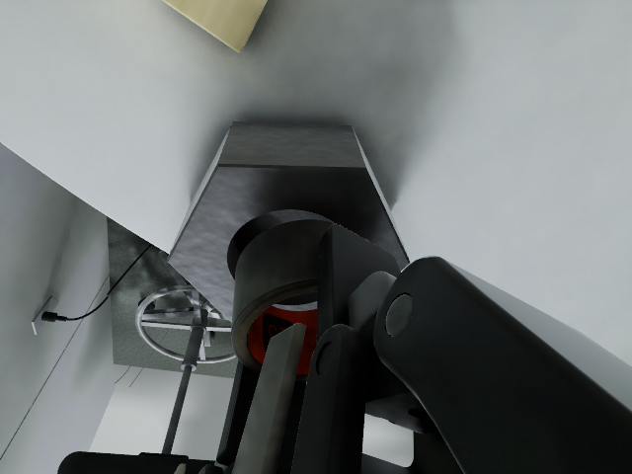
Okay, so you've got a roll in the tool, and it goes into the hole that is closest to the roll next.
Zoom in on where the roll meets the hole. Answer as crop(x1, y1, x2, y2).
crop(160, 90, 450, 380)
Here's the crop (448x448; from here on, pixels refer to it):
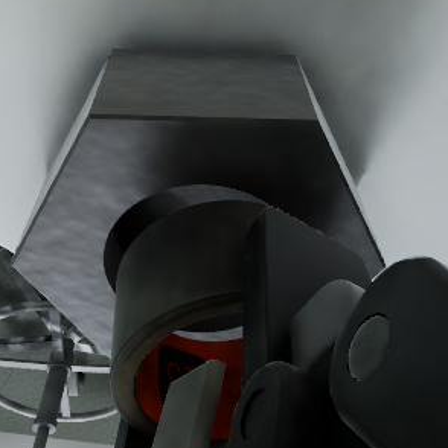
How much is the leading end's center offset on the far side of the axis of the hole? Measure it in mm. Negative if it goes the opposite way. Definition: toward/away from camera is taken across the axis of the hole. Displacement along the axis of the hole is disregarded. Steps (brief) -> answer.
Leading end at [223, 284], hole at [202, 266]
Gap along the axis ≈ 10.0 mm
Pushed straight in, it lands at [222, 254]
Its miss has a component of 11.8 px toward the camera
Scale that way ≈ 3.19 px/mm
Offset = 11.8 / 3.19 = 3.7 mm
=> -3.7
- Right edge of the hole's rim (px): [300, 265]
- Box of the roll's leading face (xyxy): [116, 198, 325, 352]
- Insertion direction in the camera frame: [-0.05, -0.62, 0.79]
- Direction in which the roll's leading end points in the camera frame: [-0.13, -0.61, 0.78]
